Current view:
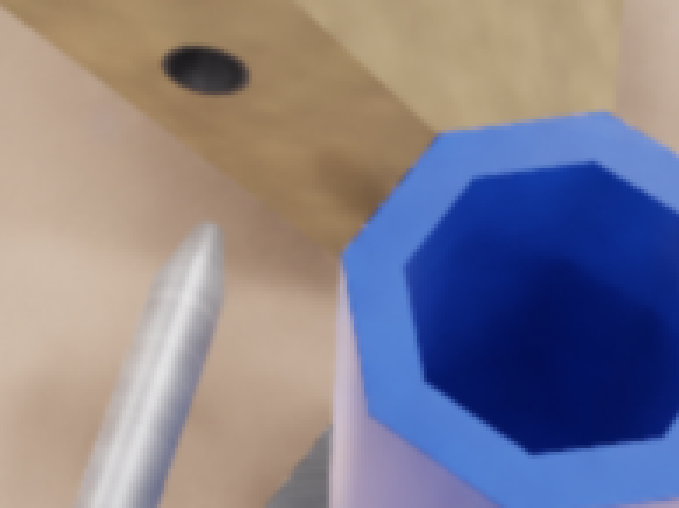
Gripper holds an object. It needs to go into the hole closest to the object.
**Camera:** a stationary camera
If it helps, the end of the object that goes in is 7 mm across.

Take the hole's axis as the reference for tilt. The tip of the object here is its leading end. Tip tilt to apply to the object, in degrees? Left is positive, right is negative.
+7°
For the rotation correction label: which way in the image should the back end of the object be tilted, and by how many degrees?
Right, 7°
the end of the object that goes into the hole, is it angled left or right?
right
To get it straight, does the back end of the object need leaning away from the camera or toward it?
Away from the camera
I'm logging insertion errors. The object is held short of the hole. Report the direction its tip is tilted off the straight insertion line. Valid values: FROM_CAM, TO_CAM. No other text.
FROM_CAM
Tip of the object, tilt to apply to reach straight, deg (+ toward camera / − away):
5°
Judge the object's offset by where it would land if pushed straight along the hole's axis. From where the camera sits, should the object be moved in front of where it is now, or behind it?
behind
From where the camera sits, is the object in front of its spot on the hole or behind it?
in front
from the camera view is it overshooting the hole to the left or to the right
to the right
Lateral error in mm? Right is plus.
3.3 mm
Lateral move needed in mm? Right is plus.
-3.3 mm
